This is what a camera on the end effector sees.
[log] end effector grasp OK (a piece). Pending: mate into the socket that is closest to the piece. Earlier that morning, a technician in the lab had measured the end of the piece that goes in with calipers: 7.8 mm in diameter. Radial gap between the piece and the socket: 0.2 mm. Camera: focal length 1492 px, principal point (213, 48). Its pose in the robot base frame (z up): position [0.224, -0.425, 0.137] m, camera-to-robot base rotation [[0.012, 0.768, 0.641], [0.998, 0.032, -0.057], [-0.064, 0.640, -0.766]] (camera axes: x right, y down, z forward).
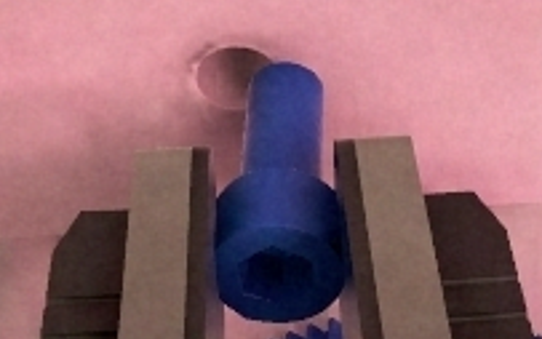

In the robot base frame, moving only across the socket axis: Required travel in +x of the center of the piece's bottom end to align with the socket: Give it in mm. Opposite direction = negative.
0
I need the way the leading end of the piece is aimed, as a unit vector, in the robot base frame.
[0.05, 0.01, -1.00]
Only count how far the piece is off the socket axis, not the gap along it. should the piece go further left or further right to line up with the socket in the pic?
further left
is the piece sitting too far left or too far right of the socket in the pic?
too far right
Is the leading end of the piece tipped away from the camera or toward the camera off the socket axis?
away
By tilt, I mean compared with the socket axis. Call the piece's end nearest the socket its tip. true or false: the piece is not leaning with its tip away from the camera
false
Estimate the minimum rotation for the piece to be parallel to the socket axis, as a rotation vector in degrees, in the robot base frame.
[0, 3, 0]
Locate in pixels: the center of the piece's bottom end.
(286, 89)
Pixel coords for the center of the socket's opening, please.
(237, 79)
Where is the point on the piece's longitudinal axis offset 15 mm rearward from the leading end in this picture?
(280, 187)
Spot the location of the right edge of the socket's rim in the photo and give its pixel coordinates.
(278, 82)
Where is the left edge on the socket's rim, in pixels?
(196, 77)
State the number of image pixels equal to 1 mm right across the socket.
9.7
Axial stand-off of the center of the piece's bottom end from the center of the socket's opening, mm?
1 mm
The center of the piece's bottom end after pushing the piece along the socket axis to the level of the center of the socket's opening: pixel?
(286, 80)
